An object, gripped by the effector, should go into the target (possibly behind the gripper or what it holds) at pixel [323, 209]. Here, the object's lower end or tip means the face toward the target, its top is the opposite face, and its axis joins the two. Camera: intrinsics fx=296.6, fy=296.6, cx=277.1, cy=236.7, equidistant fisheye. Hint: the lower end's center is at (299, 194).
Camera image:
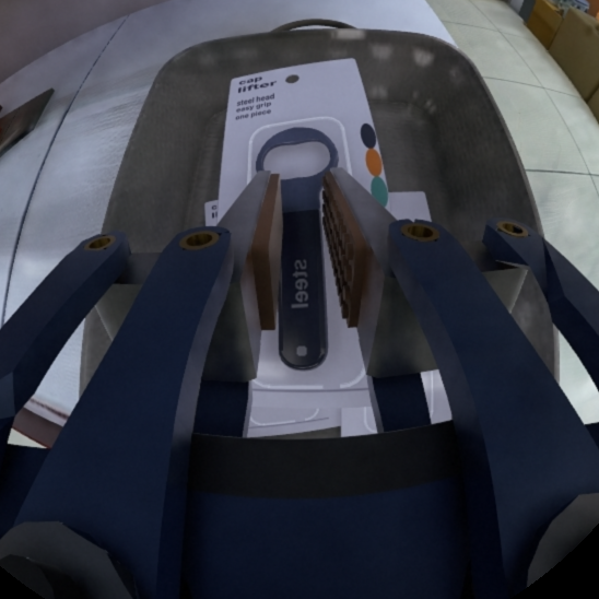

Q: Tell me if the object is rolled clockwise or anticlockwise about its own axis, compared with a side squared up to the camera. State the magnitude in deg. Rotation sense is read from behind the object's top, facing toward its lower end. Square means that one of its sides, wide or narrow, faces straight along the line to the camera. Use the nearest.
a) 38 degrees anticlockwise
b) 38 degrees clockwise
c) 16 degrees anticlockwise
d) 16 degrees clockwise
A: d
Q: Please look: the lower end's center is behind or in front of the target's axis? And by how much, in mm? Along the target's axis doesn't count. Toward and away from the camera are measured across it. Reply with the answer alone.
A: 0 mm
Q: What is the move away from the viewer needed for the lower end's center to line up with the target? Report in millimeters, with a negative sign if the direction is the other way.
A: 0
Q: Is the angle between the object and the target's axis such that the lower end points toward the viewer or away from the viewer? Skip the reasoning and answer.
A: away
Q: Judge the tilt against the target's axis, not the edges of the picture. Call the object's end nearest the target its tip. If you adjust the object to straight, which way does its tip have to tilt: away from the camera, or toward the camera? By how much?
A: Toward the camera, 2 degrees
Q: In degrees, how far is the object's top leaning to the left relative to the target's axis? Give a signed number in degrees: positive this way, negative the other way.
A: 6
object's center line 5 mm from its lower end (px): (297, 188)
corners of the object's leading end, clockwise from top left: (231, 80), (354, 59), (407, 402), (213, 402)
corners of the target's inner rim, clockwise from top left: (172, 50), (456, 40), (537, 500), (87, 485)
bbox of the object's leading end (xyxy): [213, 59, 407, 402]
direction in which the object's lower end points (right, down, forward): [0.24, 0.32, 0.92]
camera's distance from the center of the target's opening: 13.2 cm
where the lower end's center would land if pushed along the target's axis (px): (301, 210)
